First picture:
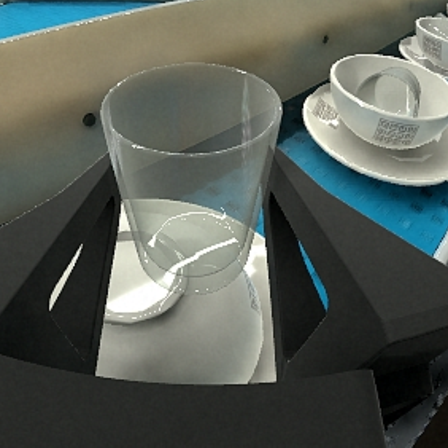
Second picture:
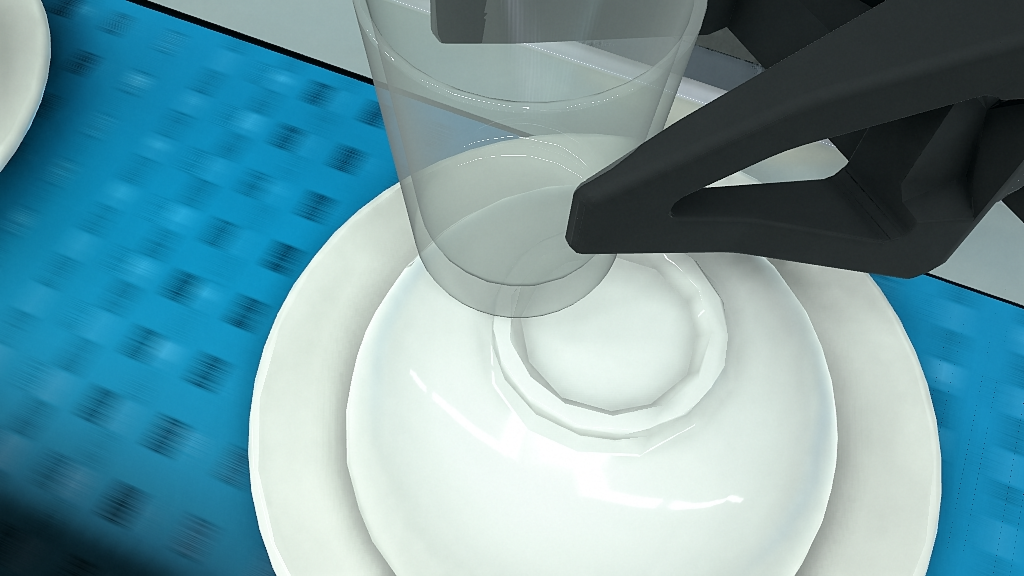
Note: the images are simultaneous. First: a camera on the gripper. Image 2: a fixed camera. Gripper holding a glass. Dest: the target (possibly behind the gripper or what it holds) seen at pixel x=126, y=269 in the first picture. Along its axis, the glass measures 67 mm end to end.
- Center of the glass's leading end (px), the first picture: x=193, y=252
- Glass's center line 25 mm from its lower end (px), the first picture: x=193, y=208
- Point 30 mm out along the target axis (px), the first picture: x=116, y=217
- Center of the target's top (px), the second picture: x=611, y=320
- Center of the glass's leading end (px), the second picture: x=517, y=233
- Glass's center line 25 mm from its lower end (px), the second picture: x=520, y=156
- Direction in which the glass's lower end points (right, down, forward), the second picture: [-0.02, 0.48, 0.87]
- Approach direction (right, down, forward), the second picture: [-0.02, 0.50, 0.87]
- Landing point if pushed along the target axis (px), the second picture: x=517, y=240
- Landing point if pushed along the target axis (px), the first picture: x=193, y=256
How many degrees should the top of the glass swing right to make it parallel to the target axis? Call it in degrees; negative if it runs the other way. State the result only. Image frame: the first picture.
1
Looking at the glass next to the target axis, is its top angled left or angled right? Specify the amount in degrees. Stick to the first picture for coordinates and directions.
1 degree left
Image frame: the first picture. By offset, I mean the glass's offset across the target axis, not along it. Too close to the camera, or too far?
Too far.
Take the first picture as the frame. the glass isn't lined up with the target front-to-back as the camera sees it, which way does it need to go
forward, toward the camera
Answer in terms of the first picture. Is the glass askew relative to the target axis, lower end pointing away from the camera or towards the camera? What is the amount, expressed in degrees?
0 degrees
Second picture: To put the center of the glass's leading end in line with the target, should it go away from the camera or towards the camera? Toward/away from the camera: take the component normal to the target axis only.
Towards
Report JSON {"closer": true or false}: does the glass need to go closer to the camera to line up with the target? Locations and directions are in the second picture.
{"closer": true}
